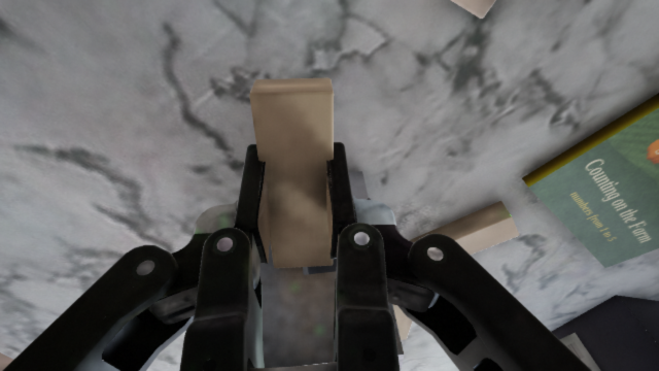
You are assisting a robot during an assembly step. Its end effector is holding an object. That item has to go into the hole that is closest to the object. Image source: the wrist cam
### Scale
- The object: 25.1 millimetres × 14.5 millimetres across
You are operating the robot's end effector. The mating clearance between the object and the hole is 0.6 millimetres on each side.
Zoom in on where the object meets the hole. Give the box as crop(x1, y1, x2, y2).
crop(150, 40, 460, 350)
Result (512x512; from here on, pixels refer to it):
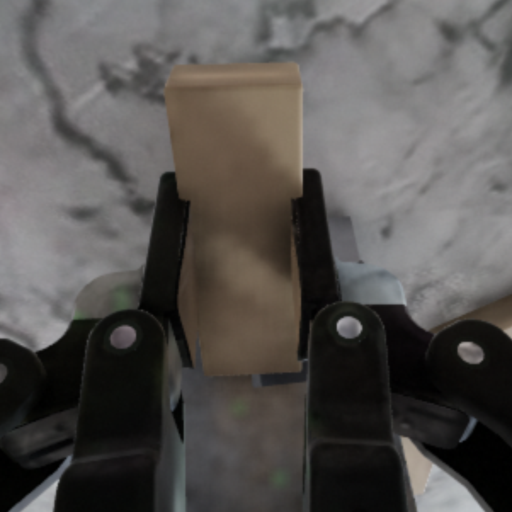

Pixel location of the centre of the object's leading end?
[253, 354]

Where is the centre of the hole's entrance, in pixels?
[299, 357]

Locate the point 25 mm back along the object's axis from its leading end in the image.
[248, 281]

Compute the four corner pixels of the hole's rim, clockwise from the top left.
[251, 339], [343, 328], [351, 376], [252, 387]

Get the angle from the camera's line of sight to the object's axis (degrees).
44 degrees

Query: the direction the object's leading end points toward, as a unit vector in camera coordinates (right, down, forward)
[0.00, 0.83, 0.56]

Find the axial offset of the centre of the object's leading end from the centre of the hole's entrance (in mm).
4.6 mm

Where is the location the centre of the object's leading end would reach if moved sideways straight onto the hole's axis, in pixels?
[298, 347]

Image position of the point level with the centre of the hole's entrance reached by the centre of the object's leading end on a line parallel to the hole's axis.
[255, 364]

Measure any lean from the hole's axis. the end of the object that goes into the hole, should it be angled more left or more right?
right

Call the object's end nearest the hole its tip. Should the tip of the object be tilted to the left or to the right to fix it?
The tip should be tilted to the right.

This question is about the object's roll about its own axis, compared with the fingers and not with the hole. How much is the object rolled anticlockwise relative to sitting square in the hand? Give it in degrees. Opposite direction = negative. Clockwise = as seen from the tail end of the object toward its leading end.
0

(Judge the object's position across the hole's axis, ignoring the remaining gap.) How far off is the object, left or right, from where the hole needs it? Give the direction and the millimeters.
12.1 mm left

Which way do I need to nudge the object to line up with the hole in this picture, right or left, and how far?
Right, 12.1 mm

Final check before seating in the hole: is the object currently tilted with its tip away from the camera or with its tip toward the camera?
It is tilted with its tip 8° toward the camera.

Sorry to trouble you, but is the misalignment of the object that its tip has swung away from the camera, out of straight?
No
